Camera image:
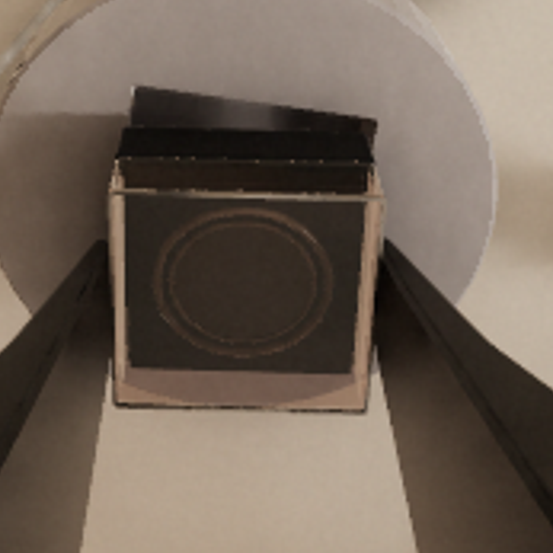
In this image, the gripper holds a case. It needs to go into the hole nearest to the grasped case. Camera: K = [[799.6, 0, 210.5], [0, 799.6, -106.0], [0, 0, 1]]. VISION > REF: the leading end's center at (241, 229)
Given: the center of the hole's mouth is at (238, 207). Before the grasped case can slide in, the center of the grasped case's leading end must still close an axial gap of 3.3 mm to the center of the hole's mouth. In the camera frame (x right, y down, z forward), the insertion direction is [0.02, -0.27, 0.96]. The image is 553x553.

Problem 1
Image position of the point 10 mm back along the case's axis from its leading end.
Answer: (242, 271)
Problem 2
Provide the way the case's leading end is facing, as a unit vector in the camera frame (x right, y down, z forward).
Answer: [0.02, -0.28, 0.96]
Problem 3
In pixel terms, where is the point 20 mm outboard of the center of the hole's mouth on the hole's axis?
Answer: (239, 290)
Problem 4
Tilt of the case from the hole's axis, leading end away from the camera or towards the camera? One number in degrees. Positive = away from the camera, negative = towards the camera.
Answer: 0
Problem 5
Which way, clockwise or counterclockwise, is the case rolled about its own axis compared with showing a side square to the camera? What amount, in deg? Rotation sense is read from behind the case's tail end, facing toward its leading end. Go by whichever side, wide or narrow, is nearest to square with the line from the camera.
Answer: 3° clockwise
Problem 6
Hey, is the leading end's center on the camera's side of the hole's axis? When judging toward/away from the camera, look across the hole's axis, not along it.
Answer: no
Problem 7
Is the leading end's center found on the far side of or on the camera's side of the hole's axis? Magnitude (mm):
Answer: 2 mm to the far side
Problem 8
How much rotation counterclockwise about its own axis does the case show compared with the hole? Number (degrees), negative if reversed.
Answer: 8
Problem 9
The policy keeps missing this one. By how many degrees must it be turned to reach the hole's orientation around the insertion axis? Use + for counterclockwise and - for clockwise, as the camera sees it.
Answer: -8°
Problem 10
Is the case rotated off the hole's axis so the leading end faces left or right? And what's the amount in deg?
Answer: 0°
